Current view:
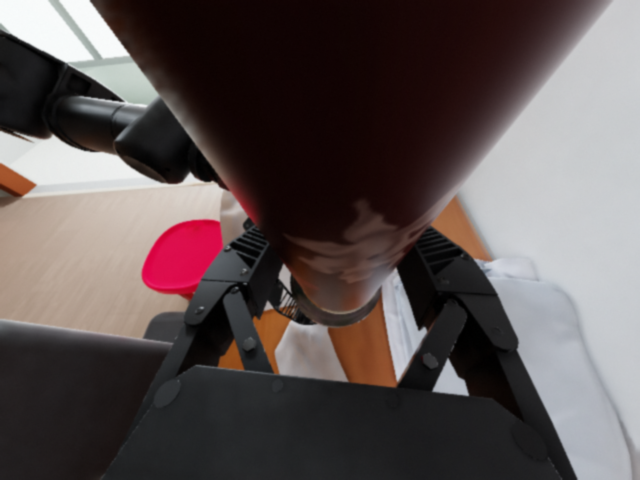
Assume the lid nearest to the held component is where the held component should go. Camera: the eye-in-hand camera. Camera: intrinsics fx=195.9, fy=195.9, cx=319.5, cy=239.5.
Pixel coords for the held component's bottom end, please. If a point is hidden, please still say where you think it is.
(338, 275)

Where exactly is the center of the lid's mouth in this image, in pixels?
(335, 274)

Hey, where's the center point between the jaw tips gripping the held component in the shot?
(340, 220)

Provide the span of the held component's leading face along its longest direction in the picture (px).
75 px

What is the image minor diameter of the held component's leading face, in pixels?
70 px

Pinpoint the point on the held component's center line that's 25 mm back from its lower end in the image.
(339, 263)

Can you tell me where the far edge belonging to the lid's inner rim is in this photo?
(335, 243)

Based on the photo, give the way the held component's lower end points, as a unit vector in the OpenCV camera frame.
[0.08, 0.53, 0.85]

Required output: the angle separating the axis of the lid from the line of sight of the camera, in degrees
23 degrees

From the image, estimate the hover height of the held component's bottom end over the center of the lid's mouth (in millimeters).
18.3 mm

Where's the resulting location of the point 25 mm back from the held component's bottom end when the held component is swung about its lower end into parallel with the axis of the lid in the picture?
(339, 262)

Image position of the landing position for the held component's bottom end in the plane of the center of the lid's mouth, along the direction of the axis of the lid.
(338, 283)

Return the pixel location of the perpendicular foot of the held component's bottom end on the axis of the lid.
(335, 266)

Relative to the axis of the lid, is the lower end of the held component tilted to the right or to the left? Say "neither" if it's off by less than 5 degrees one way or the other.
neither

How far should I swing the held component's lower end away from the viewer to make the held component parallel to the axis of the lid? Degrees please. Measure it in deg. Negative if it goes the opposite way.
-1

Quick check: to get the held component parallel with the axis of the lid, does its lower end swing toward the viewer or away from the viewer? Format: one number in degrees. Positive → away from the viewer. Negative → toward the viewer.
-1

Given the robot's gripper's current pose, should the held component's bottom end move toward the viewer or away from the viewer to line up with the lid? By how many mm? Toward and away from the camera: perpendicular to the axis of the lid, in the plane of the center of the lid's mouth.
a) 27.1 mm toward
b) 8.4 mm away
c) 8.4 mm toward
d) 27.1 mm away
b

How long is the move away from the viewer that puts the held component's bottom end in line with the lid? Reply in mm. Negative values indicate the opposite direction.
8.4
